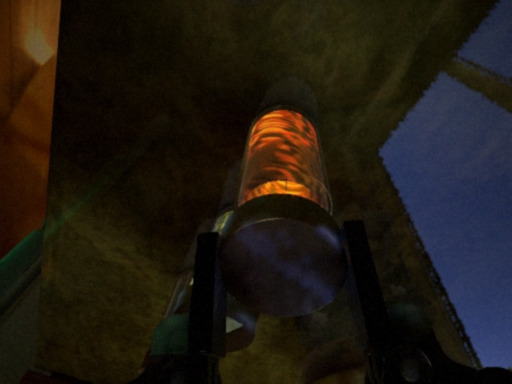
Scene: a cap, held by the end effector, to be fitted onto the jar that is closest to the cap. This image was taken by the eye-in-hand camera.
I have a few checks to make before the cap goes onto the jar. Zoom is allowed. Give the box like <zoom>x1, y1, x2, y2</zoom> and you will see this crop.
<zoom>150, 150, 370, 370</zoom>
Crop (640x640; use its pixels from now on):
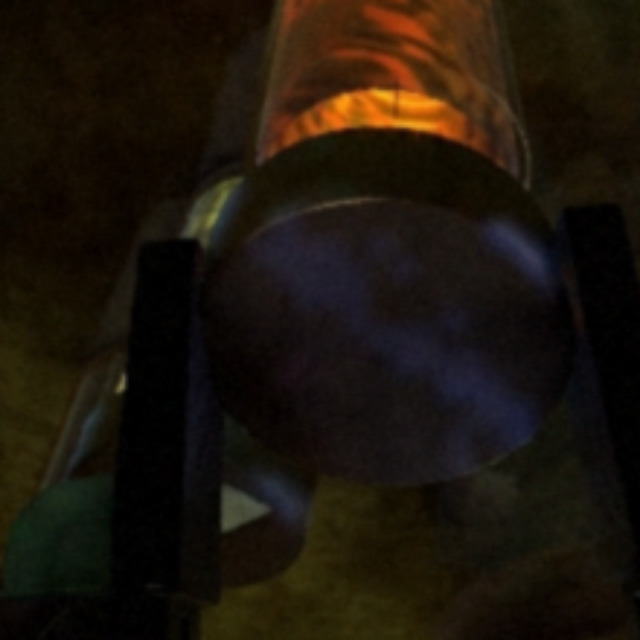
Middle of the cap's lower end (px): [380, 281]
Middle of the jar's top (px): [382, 235]
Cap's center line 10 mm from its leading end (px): [378, 335]
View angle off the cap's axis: 38.7 deg
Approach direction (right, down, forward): [0.11, -0.56, 0.82]
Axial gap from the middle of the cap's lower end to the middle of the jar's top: 8.2 mm
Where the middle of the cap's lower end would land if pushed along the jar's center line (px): [383, 239]
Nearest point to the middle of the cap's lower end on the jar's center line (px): [379, 278]
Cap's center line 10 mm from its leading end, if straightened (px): [376, 340]
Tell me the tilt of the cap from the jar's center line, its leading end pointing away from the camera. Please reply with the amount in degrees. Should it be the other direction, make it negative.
5.3
